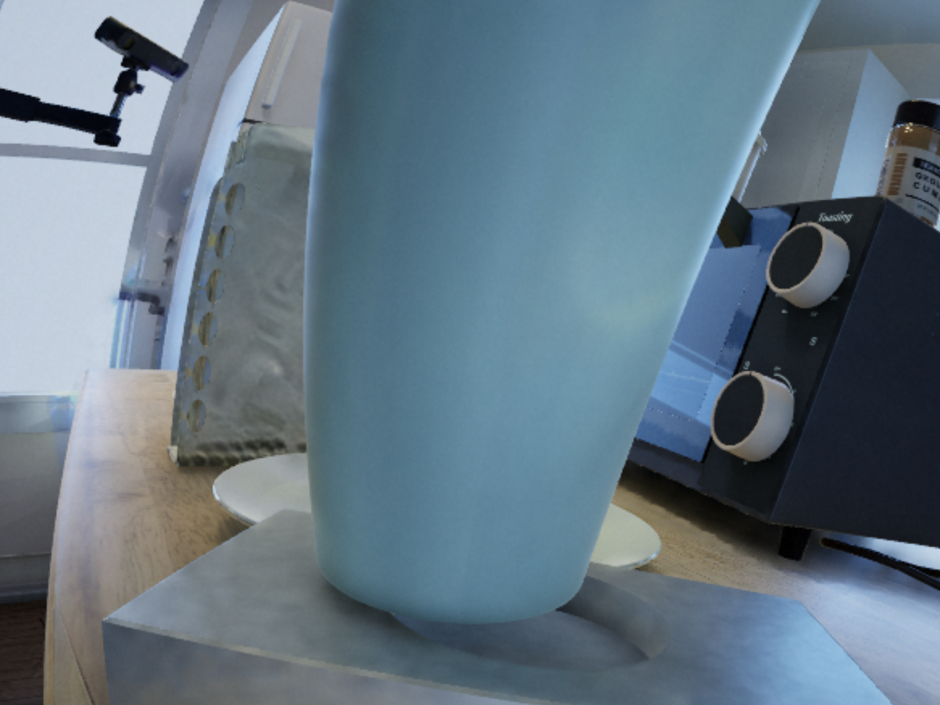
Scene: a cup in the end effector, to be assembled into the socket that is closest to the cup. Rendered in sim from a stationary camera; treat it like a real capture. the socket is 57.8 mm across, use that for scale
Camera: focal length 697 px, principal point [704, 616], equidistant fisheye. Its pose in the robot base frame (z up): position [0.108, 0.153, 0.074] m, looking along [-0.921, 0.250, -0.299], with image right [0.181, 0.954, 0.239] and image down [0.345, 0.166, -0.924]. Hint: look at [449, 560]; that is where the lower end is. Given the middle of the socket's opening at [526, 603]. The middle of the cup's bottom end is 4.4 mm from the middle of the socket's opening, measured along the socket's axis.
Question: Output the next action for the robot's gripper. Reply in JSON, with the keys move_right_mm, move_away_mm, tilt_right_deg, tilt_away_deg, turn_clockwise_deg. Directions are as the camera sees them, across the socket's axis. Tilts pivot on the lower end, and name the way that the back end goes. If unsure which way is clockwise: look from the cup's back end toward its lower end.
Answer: {"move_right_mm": 16.5, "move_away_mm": -6.0, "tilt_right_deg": 1, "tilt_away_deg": 6, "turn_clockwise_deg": 0}

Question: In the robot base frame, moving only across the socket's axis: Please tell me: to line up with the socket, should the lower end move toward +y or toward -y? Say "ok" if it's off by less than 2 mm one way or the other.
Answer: +y

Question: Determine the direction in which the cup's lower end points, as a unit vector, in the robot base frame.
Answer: [-0.11, 0.01, -0.99]

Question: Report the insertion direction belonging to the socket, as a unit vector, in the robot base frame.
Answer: [0.00, 0.00, -1.00]

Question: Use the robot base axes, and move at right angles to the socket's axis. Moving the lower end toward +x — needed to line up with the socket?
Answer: yes
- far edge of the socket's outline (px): [526, 561]
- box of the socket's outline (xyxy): [379, 556, 670, 668]
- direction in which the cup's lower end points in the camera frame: [-0.24, 0.88, 0.40]
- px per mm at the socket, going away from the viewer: 1.7
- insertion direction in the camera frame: [-0.24, 0.92, 0.30]
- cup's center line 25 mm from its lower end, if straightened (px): [470, 436]
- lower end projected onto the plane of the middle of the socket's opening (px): [447, 581]
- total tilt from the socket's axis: 6°
